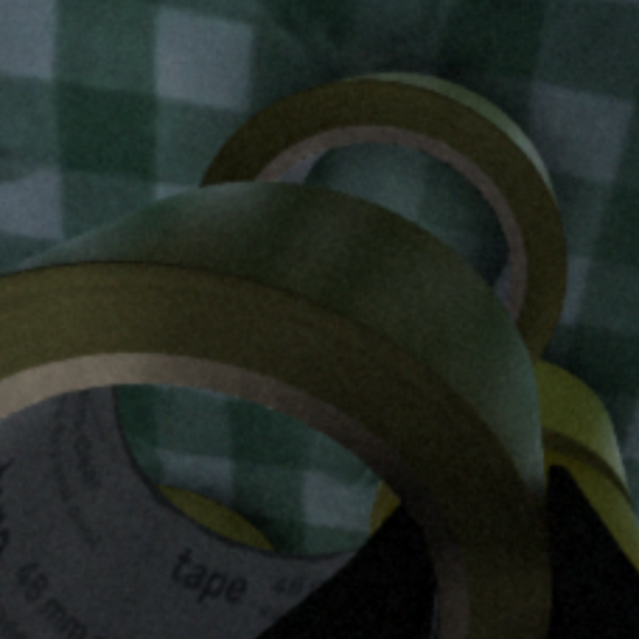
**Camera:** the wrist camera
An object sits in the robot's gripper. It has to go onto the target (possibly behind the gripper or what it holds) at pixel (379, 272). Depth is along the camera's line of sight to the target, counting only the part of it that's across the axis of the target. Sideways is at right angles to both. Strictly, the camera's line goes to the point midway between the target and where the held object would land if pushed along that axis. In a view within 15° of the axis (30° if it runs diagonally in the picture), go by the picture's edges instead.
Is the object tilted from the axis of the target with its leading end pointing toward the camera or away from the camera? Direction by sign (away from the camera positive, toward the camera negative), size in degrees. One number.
0
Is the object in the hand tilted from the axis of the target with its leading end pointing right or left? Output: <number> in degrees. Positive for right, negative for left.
0
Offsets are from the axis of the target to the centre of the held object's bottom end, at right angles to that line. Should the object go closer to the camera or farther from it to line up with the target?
Closer
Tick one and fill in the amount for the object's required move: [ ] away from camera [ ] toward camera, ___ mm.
Toward camera, 18.7 mm
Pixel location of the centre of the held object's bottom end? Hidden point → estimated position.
(294, 418)
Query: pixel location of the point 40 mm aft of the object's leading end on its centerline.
(198, 582)
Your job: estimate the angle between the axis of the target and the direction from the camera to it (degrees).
26 degrees
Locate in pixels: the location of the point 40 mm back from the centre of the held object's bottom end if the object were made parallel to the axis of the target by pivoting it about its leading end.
(197, 582)
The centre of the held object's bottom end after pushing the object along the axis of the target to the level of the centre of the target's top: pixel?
(351, 322)
